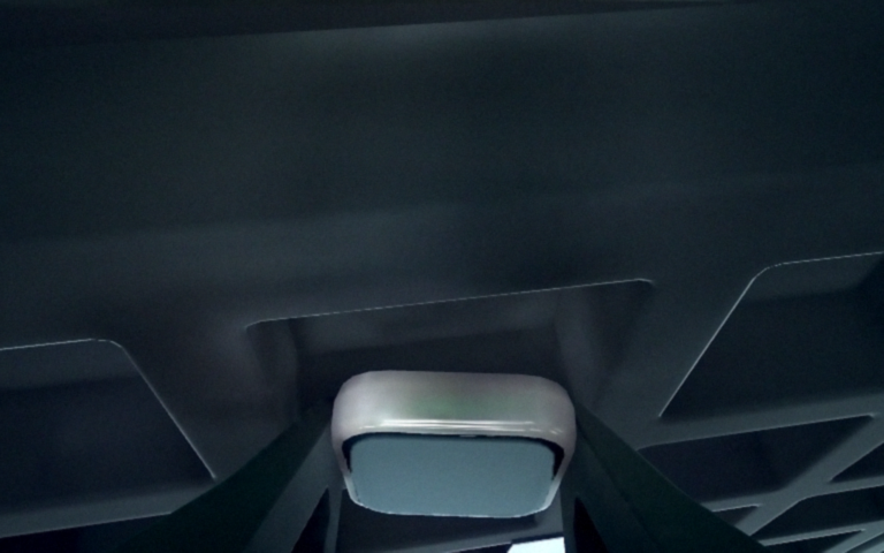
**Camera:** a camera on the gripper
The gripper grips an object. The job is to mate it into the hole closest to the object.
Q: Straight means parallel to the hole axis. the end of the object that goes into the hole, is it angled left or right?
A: right
